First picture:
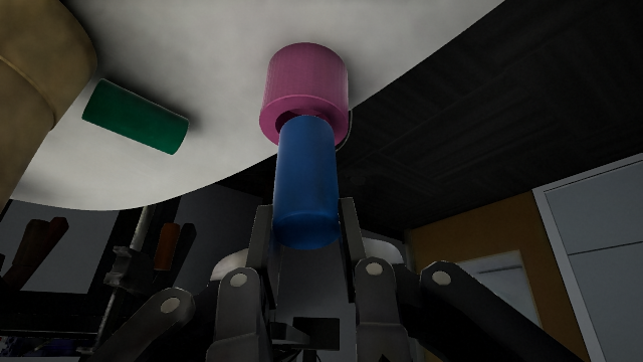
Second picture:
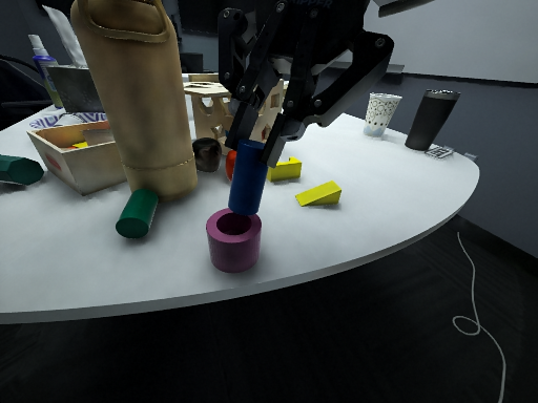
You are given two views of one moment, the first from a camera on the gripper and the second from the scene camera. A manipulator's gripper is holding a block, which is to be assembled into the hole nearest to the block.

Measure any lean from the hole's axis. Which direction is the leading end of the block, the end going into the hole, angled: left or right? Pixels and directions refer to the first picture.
left

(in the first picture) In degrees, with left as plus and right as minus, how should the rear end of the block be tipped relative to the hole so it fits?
+3°

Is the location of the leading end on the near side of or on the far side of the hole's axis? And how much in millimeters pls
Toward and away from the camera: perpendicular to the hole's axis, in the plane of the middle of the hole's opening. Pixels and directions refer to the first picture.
10 mm to the near side

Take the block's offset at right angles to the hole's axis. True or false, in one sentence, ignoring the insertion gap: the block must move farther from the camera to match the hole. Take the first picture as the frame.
True, it must move farther from the camera.

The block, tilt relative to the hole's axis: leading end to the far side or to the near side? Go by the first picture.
far side

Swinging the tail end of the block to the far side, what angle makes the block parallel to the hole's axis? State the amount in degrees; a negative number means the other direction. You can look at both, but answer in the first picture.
13

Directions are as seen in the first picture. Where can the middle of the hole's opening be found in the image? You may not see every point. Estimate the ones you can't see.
[303, 127]

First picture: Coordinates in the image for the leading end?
[306, 136]

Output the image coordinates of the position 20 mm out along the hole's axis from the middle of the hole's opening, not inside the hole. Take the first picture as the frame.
[301, 156]

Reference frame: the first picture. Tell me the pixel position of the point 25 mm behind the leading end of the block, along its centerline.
[307, 169]

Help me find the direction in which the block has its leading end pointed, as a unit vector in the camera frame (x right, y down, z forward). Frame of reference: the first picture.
[-0.04, -0.75, 0.66]

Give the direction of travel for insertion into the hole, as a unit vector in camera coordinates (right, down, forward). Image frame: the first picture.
[0.03, -0.87, 0.49]

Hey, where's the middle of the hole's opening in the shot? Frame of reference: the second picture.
[234, 223]

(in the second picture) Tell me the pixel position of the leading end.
[243, 207]

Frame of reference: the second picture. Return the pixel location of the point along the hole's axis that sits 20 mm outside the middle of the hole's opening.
[233, 206]

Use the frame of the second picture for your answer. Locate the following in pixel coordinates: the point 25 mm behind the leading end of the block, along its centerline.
[248, 183]

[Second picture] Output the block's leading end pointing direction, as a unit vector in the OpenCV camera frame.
[-0.24, 0.87, 0.42]

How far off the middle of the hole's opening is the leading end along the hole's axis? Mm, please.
14 mm

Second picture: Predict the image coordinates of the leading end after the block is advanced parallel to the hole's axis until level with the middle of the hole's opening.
[243, 219]

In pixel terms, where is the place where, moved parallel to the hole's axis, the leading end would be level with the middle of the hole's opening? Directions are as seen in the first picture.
[308, 116]

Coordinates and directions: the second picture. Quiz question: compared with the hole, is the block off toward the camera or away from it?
Away from it
